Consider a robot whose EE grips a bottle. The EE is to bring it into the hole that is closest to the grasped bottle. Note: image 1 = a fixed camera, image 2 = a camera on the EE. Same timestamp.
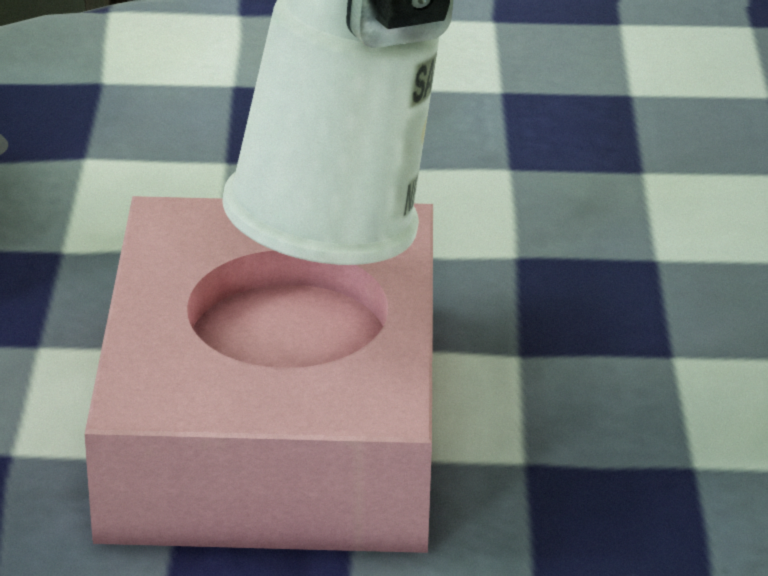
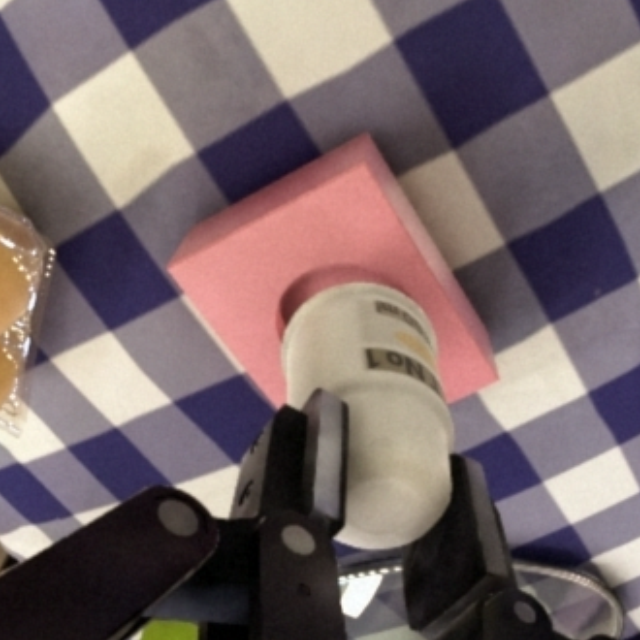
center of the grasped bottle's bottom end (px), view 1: [319, 216]
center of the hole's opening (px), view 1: [287, 306]
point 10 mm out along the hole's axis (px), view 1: [287, 271]
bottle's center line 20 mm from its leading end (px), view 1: [334, 139]
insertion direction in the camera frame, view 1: [-0.02, 0.81, 0.58]
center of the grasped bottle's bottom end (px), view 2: [359, 353]
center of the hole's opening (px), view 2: [346, 325]
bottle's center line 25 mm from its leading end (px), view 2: [364, 394]
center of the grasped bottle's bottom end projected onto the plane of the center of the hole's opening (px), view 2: [361, 310]
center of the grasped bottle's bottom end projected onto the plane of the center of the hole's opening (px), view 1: [319, 300]
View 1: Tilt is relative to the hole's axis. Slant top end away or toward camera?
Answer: toward
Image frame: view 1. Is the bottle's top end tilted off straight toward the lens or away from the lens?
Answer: Away from the lens, 6 degrees.
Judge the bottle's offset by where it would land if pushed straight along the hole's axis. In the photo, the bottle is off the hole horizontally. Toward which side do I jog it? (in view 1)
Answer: The left side
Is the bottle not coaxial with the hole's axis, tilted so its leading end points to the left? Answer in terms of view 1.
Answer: yes
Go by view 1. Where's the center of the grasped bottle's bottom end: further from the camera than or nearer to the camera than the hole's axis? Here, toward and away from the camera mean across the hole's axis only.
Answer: further
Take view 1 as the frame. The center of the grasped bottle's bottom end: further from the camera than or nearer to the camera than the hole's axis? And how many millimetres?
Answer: 2 mm further
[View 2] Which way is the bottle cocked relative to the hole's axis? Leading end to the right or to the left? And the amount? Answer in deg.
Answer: 4 degrees left
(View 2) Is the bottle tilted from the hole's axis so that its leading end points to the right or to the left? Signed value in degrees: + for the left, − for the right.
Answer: 4
